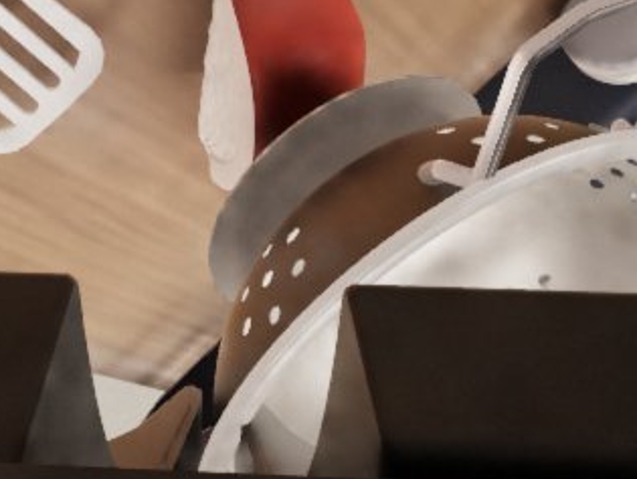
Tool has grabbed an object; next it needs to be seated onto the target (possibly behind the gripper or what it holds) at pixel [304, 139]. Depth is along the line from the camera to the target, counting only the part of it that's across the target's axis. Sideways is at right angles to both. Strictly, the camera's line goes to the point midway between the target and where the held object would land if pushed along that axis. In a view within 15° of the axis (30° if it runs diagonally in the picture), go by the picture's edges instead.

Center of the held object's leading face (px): (350, 198)
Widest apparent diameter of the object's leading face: 318 px
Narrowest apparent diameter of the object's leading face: 174 px
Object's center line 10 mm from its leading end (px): (380, 238)
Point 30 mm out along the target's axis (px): (386, 250)
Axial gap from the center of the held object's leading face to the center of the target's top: 20 mm
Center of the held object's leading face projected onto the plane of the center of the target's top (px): (299, 128)
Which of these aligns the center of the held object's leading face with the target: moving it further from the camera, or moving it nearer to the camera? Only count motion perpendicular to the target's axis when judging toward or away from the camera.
Further
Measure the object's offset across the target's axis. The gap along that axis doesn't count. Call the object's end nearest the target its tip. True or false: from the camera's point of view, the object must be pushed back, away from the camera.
True
